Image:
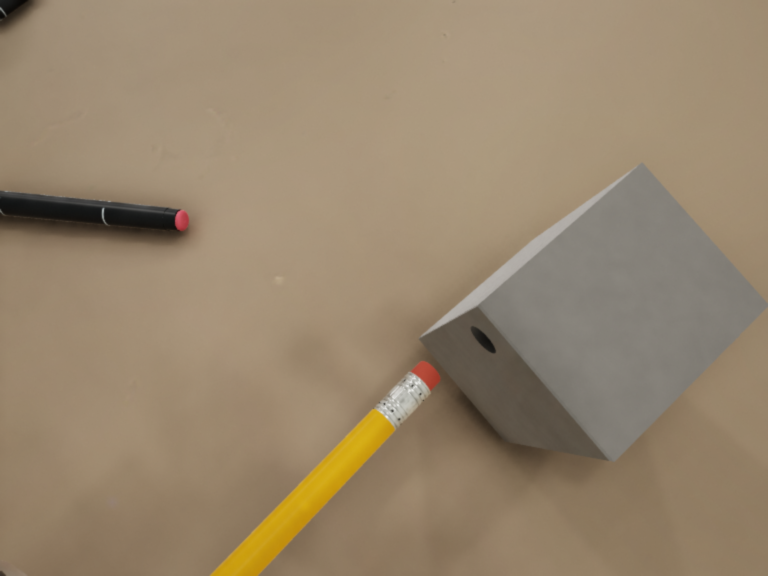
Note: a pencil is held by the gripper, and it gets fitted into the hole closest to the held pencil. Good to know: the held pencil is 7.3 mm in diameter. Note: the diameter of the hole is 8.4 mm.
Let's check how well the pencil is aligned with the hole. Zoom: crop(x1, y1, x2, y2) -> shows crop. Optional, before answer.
crop(340, 270, 560, 490)
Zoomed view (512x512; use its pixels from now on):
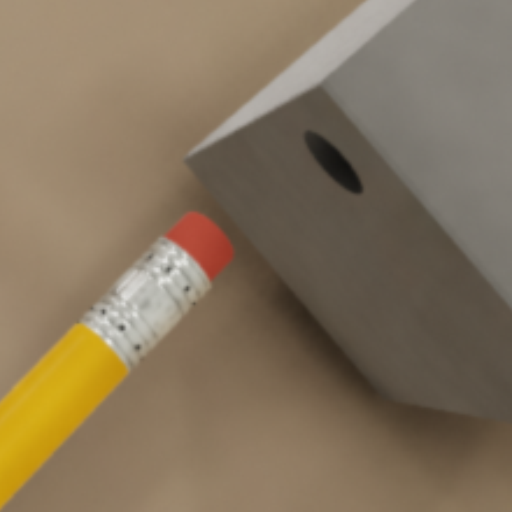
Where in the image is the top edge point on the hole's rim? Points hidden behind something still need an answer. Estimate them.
(304, 131)
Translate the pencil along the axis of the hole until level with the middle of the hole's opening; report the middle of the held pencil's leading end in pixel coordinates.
(306, 150)
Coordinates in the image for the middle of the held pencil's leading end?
(213, 232)
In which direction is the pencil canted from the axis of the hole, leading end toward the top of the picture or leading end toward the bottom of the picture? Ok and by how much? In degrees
4° up
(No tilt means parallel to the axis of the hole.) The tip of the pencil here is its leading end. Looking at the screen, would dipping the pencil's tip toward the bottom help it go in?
Yes
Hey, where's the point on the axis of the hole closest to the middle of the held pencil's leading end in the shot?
(237, 247)
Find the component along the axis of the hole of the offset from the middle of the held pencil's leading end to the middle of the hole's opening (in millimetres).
13
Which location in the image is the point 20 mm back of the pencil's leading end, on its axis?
(79, 371)
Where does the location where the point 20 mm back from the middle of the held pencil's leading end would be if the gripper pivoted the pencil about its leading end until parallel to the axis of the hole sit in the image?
(66, 361)
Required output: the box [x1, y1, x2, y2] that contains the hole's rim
[303, 130, 362, 194]
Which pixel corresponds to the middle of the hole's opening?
(332, 162)
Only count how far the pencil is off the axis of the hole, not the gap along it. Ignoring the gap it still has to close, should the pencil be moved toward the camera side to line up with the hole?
Yes
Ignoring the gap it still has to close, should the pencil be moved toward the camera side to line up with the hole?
Yes
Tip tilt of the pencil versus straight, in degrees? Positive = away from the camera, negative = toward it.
+6°
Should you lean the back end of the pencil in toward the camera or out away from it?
away
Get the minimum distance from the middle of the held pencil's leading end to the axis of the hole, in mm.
5
